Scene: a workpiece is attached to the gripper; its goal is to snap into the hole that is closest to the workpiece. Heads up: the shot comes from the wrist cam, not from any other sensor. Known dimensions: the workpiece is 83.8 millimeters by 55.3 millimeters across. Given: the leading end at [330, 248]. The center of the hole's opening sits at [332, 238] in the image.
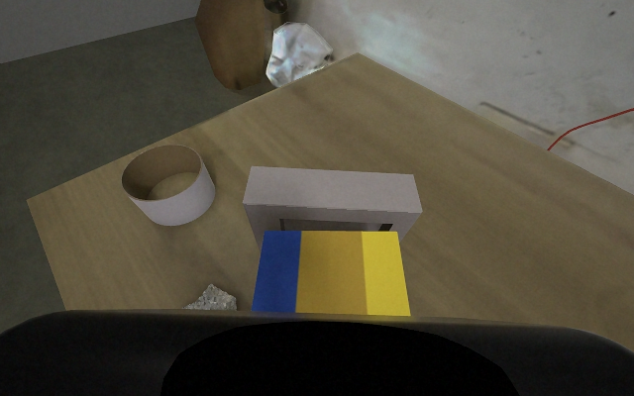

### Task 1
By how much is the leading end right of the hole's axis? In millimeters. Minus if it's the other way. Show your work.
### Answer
Leading end at [330, 248], hole at [332, 238]
Gap along the axis ≈ 18.3 mm
Pushed straight in, it lands at [330, 225]
Its miss has a component of 2.7 px left
Scale that way ≈ 1.25 px/mm
Offset = 2.7 / 1.25 = 2.2 mm
=> -2.2

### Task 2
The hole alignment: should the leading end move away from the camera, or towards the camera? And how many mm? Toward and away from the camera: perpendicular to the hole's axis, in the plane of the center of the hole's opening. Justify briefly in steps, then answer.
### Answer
Leading end at [330, 248], hole at [332, 238]
Gap along the axis ≈ 18.3 mm
Pushed straight in, it lands at [330, 225]
Its miss has a component of 12.3 px towards the camera
Scale that way ≈ 0.58 px/mm
Offset = 12.3 / 0.58 = 21.2 mm
=> 21.2 mm away

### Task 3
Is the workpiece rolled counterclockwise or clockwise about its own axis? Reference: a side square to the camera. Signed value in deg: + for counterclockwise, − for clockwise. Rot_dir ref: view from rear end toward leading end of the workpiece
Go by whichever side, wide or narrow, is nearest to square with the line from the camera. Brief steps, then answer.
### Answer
Across its leading end, its midline runs from [273, 247] to [389, 248]
Square to the camera, that would run from [273, 247] to [388, 249]
So it's rolled about 1° counterclockwise
=> 1

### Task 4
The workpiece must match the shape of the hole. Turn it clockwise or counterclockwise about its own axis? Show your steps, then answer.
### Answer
Across its leading end, its midline runs from [273, 247] to [389, 248]
Matched to the hole, that would run from [272, 245] to [387, 250]
So it's rolled about 6° counterclockwise
=> clockwise

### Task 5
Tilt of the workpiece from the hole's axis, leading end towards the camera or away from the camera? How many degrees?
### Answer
1 deg towards
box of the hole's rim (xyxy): [279, 218, 393, 253]
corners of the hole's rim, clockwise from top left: [279, 218], [393, 223], [375, 253], [284, 249]
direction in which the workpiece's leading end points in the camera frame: [0.04, -0.83, 0.56]
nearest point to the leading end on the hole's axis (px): [333, 259]
